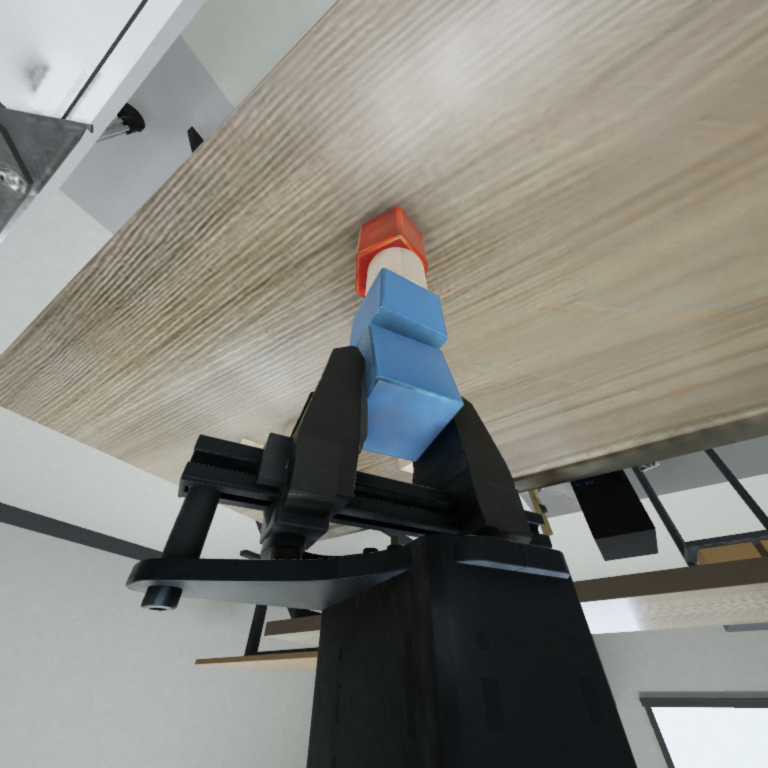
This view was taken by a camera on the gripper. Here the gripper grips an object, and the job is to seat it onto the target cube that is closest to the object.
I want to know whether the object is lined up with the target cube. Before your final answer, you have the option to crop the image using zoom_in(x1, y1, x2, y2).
zoom_in(300, 290, 490, 480)
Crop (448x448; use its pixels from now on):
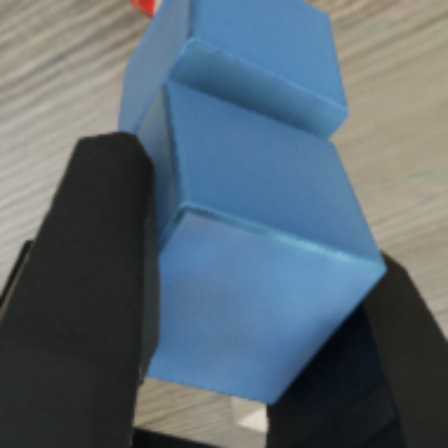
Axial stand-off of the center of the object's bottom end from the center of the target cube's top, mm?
5.8 mm
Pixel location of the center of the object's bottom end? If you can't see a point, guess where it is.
[209, 184]
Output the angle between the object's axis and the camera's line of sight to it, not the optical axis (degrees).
38
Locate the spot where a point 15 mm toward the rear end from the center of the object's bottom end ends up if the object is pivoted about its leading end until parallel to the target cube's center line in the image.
[209, 254]
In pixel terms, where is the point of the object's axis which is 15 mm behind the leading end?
[221, 247]
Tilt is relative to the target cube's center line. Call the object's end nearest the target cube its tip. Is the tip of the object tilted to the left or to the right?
The tip is tilted to the left.
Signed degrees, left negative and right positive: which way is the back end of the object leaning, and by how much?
+7°
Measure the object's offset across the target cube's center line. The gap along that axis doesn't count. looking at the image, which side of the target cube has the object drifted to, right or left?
left
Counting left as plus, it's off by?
2.9 mm
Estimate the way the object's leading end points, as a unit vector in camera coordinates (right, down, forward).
[-0.11, -0.64, 0.76]
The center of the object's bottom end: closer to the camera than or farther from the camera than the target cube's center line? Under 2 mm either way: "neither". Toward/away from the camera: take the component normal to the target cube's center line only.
Farther
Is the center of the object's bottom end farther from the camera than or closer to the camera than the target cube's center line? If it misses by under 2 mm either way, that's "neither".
Farther
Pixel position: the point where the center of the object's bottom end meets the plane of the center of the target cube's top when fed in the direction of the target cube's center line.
[209, 160]
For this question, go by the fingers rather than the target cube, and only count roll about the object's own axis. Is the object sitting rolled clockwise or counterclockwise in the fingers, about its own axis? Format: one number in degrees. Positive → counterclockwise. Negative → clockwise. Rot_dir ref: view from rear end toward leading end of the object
0
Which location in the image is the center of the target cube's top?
[226, 143]
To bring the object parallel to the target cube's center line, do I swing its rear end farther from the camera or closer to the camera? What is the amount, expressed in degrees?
5 deg farther
